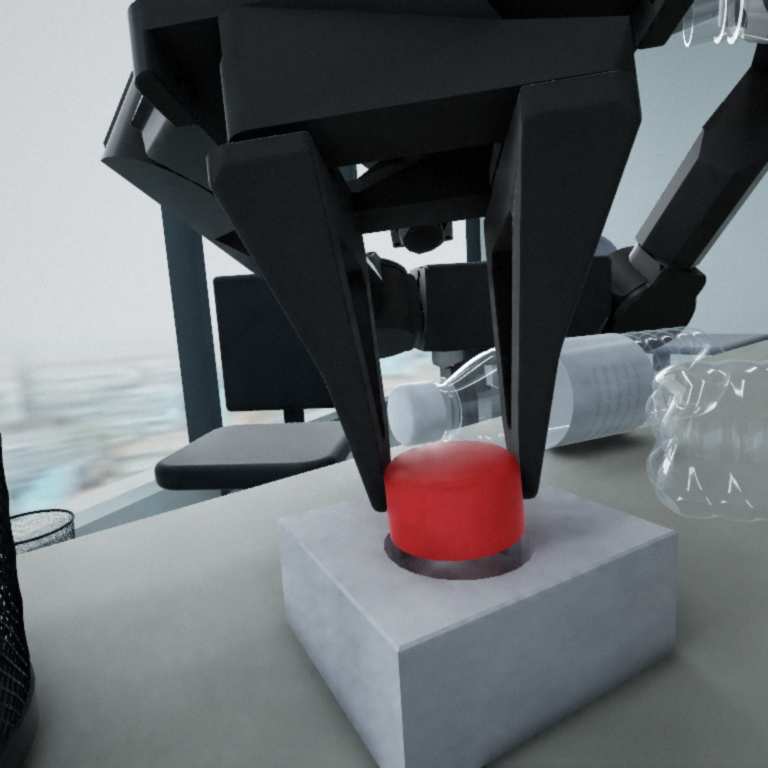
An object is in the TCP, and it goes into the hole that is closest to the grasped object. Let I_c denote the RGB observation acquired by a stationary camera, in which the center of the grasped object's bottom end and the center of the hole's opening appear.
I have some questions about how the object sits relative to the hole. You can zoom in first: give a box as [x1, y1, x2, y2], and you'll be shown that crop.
[320, 390, 580, 650]
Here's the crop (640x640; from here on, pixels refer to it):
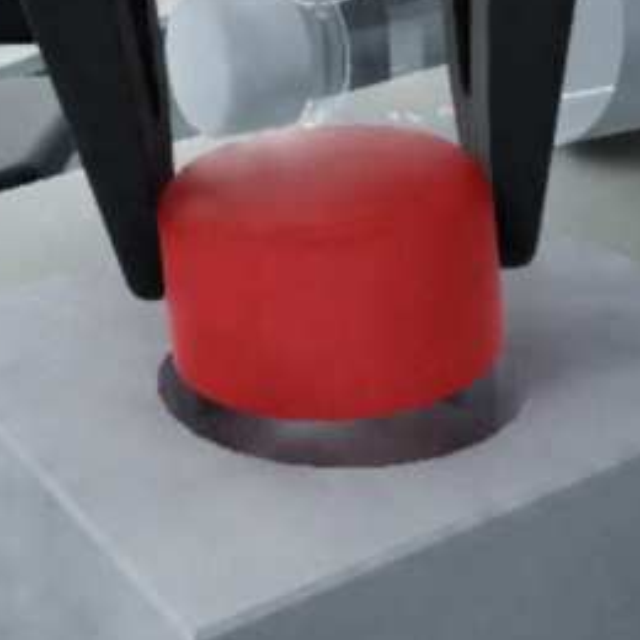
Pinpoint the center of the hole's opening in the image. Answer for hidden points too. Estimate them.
(339, 371)
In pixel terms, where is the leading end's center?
(335, 335)
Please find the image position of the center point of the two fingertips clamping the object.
(328, 268)
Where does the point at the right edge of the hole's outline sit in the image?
(528, 371)
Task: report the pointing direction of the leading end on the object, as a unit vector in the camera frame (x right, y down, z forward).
[0.12, 0.98, 0.17]
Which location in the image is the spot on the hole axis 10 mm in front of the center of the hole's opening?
(335, 267)
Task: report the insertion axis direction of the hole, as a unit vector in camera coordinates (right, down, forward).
[0.06, 0.99, 0.15]
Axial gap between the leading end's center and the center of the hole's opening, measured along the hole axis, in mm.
3.3 mm
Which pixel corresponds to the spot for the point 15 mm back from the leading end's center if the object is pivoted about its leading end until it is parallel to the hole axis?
(329, 177)
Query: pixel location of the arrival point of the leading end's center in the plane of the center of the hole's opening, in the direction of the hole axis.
(337, 368)
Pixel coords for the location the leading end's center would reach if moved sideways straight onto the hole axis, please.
(338, 337)
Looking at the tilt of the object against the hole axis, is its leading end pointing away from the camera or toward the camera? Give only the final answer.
away
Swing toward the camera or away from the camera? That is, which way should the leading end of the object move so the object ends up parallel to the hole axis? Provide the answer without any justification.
toward
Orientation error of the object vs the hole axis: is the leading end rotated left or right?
right
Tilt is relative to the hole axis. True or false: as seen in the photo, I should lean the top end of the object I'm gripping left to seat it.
False
